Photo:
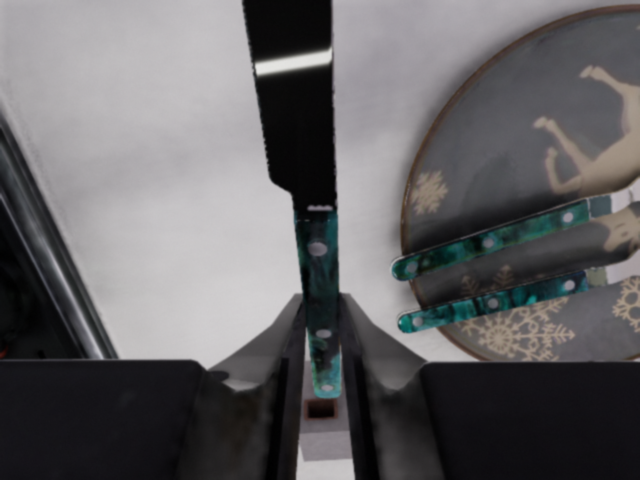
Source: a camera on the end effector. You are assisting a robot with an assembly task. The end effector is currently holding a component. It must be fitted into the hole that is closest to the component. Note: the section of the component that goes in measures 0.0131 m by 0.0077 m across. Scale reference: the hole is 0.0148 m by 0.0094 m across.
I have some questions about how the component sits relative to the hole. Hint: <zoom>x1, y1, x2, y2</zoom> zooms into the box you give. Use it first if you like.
<zoom>260, 340, 390, 470</zoom>
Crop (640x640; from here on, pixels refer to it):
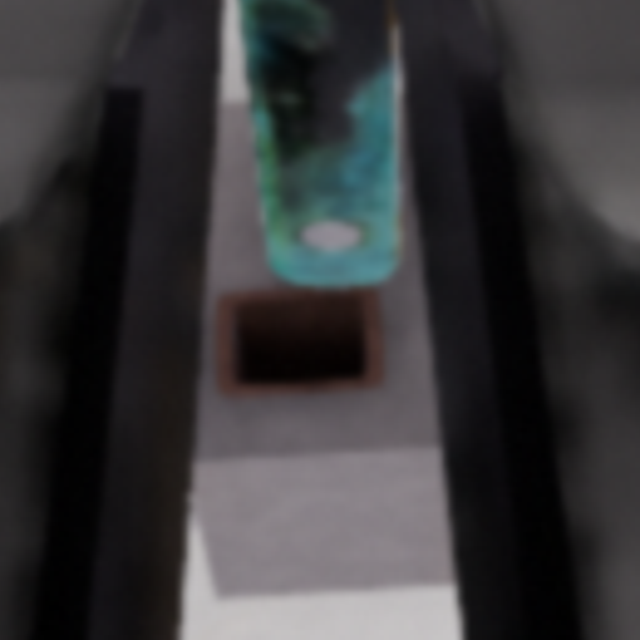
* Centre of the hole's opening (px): [299, 339]
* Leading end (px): [335, 255]
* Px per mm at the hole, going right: 9.1
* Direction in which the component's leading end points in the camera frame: [0.04, 0.71, 0.70]
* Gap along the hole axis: 24 mm
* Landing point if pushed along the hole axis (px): [342, 353]
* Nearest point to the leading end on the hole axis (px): [288, 241]
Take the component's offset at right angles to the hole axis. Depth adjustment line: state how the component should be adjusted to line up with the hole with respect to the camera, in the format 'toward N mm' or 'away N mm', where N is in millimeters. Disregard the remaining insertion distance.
away 2 mm
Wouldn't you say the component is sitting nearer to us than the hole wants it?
Yes
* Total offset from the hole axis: 5 mm
